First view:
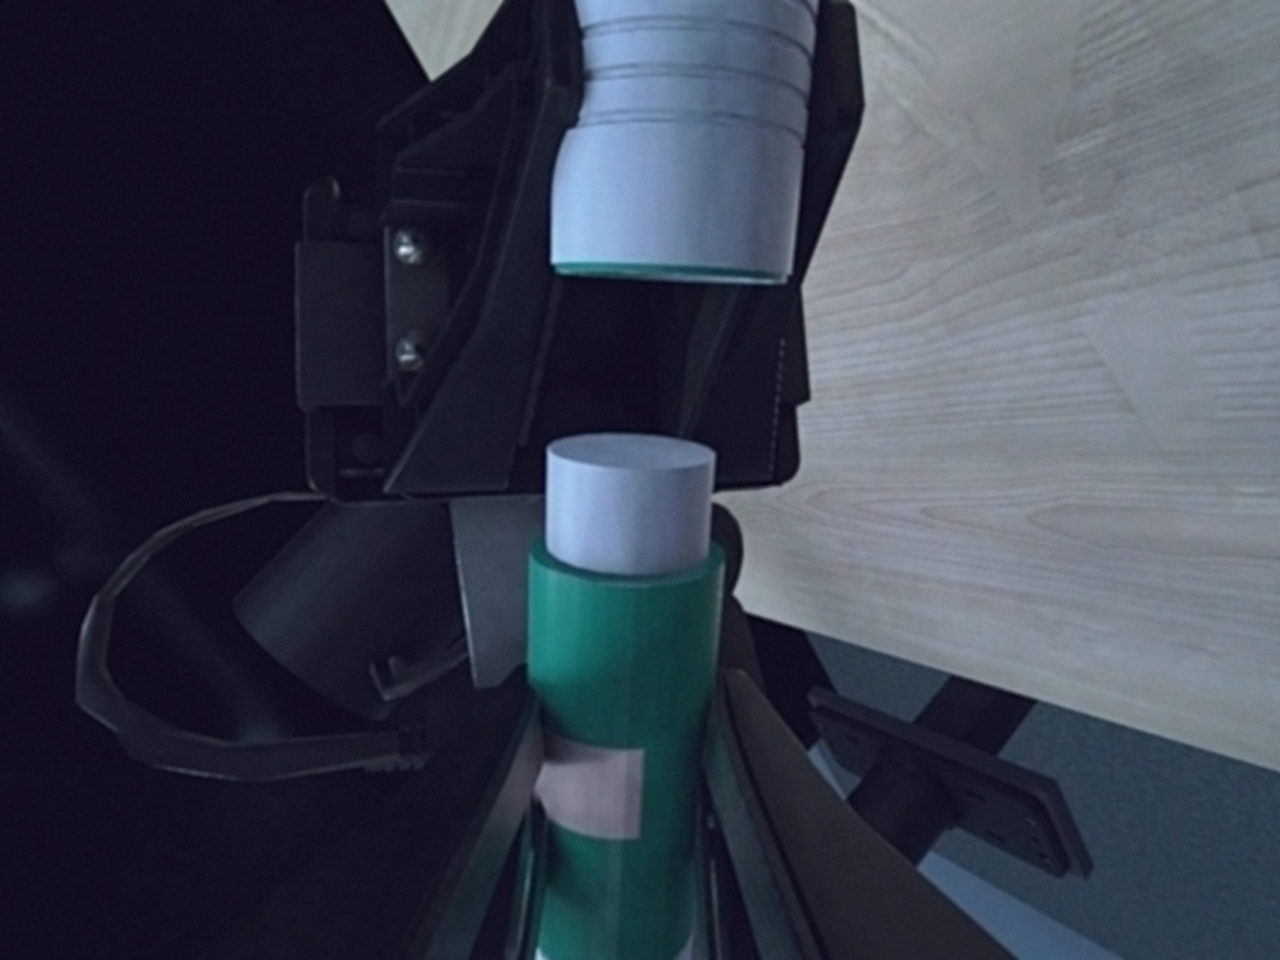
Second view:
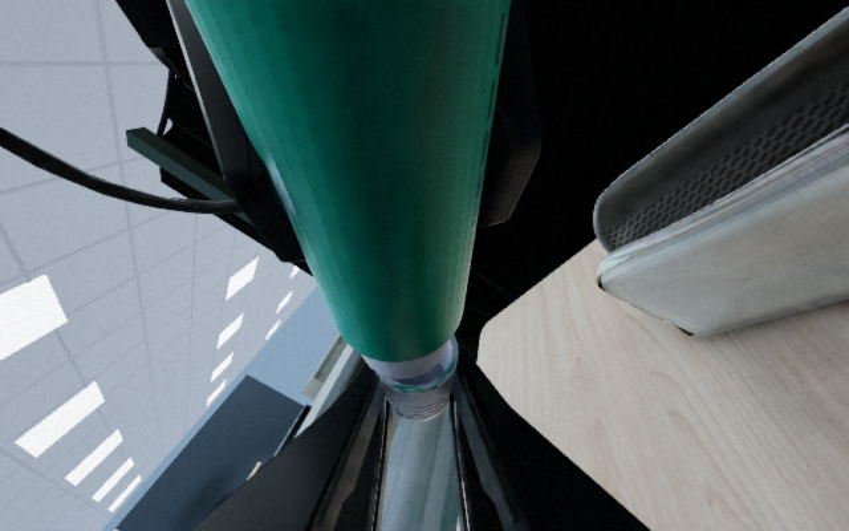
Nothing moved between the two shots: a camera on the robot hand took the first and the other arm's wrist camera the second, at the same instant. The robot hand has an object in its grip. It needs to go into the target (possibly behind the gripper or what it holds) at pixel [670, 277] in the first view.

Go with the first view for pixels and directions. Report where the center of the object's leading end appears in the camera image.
(632, 449)
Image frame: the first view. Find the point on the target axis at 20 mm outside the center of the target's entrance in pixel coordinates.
(660, 462)
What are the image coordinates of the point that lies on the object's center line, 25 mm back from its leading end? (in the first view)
(623, 641)
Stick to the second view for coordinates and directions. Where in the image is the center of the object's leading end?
(404, 333)
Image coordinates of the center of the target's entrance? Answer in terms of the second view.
(415, 347)
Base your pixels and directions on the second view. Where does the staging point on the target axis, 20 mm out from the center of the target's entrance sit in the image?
(412, 309)
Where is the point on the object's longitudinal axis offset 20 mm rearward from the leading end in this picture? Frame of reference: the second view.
(396, 274)
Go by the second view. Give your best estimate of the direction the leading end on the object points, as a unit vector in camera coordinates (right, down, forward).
[0.01, 0.67, 0.74]
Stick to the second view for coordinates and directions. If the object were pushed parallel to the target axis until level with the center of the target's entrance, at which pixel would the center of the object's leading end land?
(408, 370)
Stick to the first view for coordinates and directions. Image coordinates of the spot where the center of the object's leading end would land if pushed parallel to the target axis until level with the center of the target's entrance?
(639, 277)
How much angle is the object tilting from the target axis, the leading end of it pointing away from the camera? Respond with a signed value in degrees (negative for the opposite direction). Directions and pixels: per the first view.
0.2
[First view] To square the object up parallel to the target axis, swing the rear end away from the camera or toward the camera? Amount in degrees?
0.2° away
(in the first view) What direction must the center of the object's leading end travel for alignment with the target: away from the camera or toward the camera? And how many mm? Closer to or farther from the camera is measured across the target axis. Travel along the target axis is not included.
5.7 mm toward
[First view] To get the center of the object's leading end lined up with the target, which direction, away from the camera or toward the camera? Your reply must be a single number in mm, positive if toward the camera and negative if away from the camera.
5.7
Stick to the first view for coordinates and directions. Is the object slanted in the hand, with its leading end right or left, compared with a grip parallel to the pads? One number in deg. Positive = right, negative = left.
1.0
